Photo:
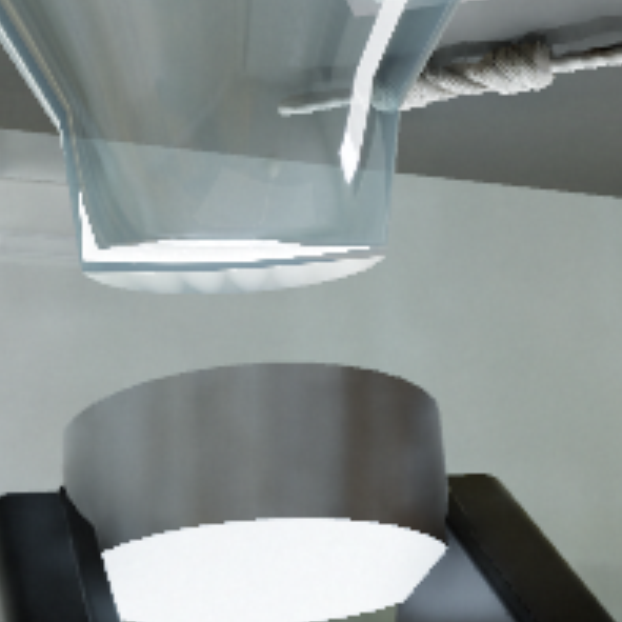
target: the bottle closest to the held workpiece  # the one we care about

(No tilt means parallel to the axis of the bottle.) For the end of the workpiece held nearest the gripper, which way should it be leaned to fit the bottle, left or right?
left
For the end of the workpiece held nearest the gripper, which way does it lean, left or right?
right
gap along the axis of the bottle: 15 mm
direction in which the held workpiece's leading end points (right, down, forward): [-0.01, -0.95, 0.31]
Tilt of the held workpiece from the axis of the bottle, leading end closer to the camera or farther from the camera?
farther
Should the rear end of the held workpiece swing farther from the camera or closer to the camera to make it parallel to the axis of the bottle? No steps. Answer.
farther
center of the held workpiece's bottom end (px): (247, 433)
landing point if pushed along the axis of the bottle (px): (240, 244)
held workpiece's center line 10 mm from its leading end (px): (256, 553)
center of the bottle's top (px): (232, 260)
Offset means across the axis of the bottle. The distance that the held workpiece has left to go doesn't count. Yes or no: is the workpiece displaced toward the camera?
Yes
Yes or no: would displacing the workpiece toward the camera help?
No
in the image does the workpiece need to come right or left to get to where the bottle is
left
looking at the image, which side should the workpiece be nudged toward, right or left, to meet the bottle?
left
